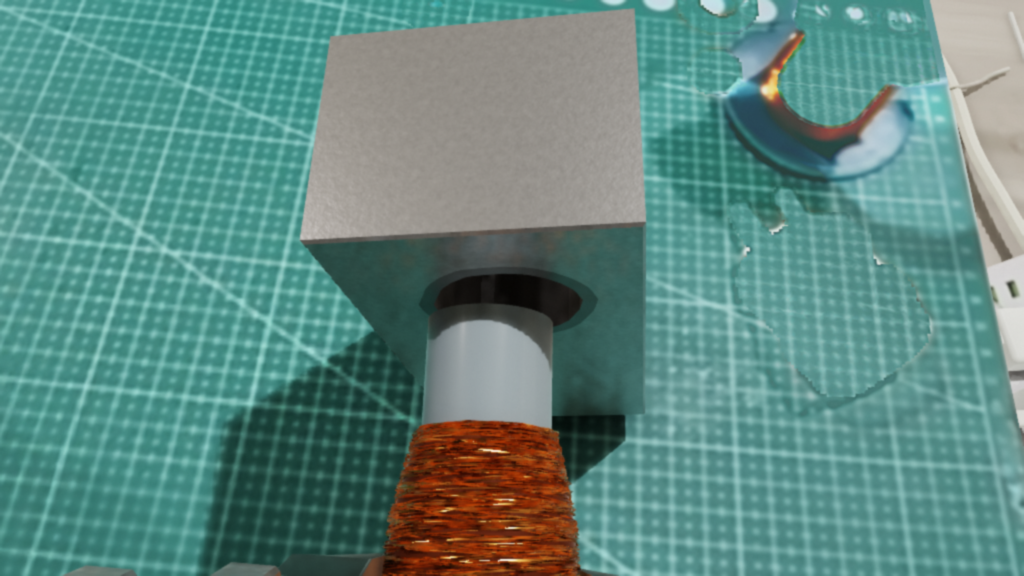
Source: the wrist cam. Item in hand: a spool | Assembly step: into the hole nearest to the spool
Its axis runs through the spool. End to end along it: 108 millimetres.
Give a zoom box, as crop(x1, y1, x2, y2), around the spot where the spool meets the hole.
crop(240, 76, 740, 576)
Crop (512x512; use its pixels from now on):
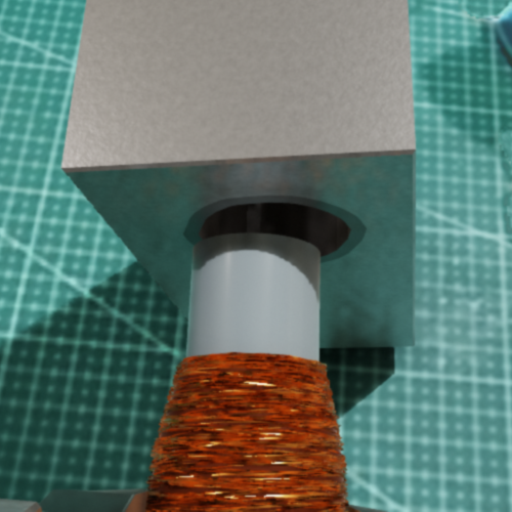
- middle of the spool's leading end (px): (256, 252)
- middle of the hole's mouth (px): (274, 234)
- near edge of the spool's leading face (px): (256, 232)
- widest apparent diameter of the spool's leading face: 127 px
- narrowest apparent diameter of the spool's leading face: 37 px
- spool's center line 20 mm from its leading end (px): (252, 355)
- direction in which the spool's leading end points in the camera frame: [0.03, -0.94, 0.33]
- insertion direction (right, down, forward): [0.02, -0.91, 0.41]
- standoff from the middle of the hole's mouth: 4 mm
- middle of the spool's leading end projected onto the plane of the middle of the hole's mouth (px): (257, 233)
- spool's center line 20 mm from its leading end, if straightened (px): (253, 352)

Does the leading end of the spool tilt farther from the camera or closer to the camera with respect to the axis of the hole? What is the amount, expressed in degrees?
5° closer

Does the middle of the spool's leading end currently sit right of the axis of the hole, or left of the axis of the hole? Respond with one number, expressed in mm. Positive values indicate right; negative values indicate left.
-3

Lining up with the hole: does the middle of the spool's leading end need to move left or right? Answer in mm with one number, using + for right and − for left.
3
